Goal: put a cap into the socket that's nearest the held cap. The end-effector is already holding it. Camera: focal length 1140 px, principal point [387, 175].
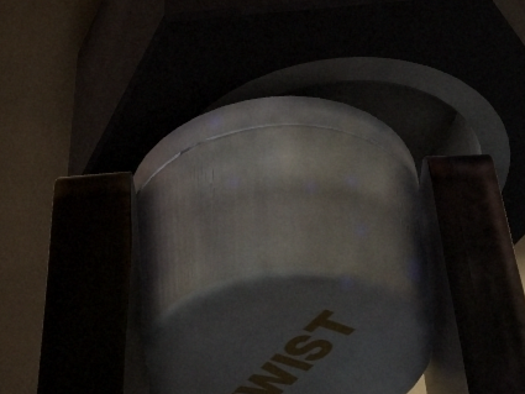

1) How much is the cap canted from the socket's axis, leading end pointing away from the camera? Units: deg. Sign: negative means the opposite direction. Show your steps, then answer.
If it were straight, the cap would be seen about 50° from end-on
It's seen about 48° from end-on
Its tail end leans 50 - 48 = 2° closer to the camera, so its leading end points farther from the camera
Answer: 2
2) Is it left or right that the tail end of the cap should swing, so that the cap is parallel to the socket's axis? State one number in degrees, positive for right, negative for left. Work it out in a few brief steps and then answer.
Leading end at [274, 201]
20 mm back along its center line: [286, 352]
If it were straight, that would be at [285, 356]
The difference has a component of 1.8 px right
At about 10.28 px/mm, that's 1.8 / 10.28 = 0.2 mm
Its tail end leans asin(0.2 / 20) = 1° that way, so its leading end points left
Answer: -1
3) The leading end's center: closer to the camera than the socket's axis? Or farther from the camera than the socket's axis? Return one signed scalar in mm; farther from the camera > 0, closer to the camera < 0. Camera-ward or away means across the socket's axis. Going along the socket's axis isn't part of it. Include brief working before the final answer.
Leading end at [274, 201], socket at [338, 184]
Gap along the axis ≈ 3.6 mm
Pushed straight in, it lands at [272, 176]
Its miss has a component of 13.6 px closer to the camera
Scale that way ≈ 5.84 px/mm
Offset = 13.6 / 5.84 = 2.3 mm
Answer: -2.3
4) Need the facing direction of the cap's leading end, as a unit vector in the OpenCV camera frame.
[-0.13, -0.72, 0.68]
